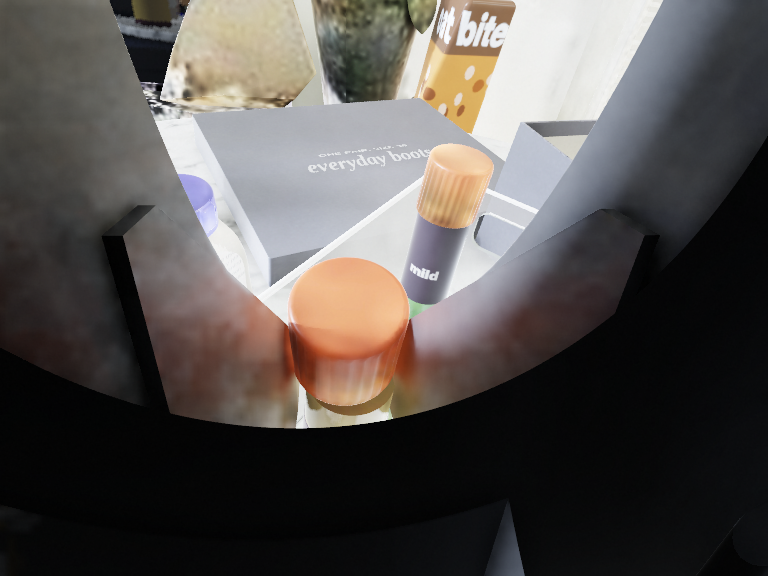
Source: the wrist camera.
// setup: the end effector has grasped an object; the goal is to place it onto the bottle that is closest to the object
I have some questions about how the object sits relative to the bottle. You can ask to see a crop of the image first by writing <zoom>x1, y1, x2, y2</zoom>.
<zoom>220, 230, 430, 440</zoom>
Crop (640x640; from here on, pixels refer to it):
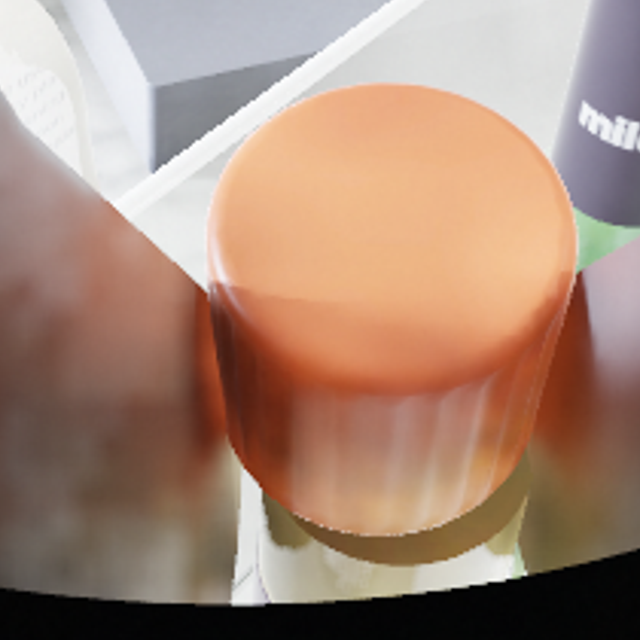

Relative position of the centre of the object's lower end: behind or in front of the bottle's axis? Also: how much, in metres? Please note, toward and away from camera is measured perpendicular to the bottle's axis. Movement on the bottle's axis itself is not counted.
Behind, 0.0024 m

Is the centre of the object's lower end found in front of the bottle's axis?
No

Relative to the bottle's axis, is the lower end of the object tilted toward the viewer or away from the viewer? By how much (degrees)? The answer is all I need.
Away, 10°

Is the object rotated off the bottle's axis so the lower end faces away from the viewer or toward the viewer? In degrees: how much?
Away, 10°

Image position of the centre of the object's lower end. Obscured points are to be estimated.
(381, 384)

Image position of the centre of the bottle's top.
(401, 443)

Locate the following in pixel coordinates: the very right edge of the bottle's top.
(536, 459)

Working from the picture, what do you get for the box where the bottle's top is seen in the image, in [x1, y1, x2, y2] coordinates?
[266, 337, 535, 565]

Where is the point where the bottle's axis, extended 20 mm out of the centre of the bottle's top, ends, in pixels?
(426, 262)

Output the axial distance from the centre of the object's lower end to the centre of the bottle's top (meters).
0.0038 m

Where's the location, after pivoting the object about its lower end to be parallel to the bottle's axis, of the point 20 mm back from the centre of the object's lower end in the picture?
(403, 192)

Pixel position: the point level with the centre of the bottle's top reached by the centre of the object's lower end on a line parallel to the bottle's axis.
(377, 414)
